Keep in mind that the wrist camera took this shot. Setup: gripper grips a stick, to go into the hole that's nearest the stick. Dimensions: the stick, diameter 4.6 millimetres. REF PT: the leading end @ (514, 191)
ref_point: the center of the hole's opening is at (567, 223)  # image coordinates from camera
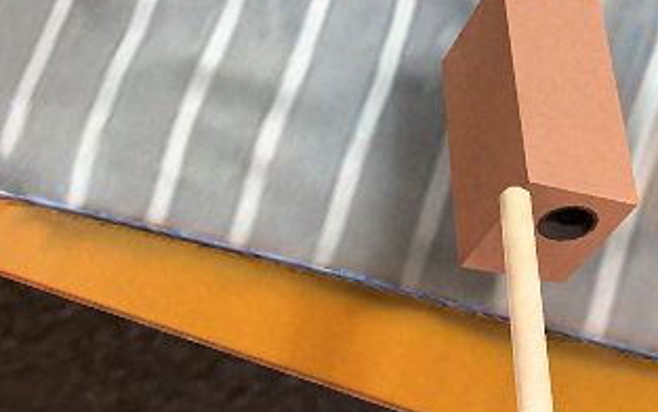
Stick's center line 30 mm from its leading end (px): (531, 370)
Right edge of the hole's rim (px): (594, 220)
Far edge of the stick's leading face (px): (515, 200)
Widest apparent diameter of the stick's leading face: 30 px
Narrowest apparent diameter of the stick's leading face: 17 px
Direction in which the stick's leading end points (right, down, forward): [-0.11, -0.83, 0.55]
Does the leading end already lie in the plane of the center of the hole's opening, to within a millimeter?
No
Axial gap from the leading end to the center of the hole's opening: 3 mm
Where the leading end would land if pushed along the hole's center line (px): (512, 175)
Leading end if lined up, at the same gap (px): (570, 238)
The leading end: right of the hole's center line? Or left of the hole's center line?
Left
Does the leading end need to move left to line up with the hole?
No
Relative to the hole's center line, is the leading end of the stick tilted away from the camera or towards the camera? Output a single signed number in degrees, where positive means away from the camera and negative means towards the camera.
1
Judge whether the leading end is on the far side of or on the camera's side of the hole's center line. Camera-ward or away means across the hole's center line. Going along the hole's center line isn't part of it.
Camera's side
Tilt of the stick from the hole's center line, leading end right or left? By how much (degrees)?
Right, 1°
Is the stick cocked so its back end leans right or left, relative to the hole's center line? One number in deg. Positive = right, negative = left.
-1
